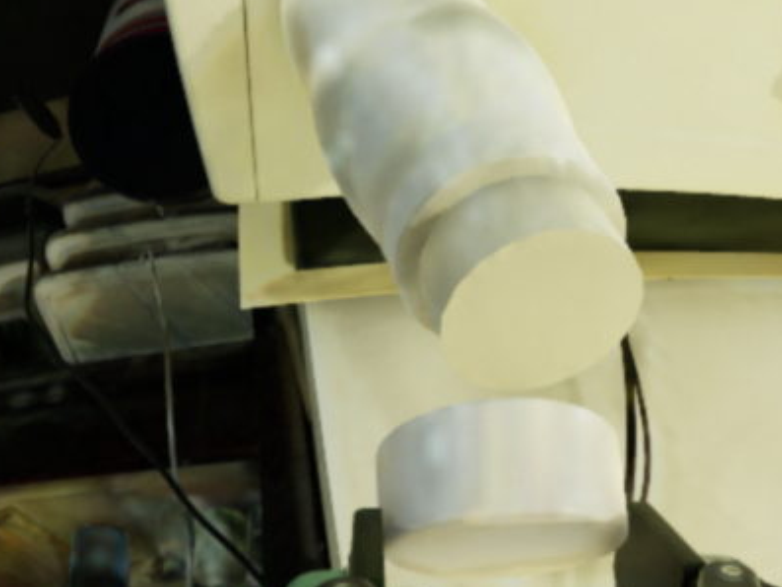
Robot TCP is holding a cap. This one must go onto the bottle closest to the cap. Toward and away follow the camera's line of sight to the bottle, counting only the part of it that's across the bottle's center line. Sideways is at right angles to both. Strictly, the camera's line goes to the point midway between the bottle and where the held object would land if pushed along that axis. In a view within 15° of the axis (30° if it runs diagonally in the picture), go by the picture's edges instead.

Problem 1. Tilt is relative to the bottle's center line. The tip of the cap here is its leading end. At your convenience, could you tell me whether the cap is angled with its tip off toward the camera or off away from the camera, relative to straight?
Toward
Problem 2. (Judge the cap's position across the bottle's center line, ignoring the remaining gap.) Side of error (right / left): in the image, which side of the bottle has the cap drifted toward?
Left
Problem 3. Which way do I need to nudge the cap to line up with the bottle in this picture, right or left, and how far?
Right, 24.6 mm
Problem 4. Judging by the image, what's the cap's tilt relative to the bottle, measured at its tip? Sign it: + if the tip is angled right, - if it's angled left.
13.9°
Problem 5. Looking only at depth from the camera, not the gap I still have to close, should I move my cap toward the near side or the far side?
Toward the near side.
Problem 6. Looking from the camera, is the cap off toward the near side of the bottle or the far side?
Far side
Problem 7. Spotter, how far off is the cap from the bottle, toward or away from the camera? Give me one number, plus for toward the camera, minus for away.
-15.2 mm
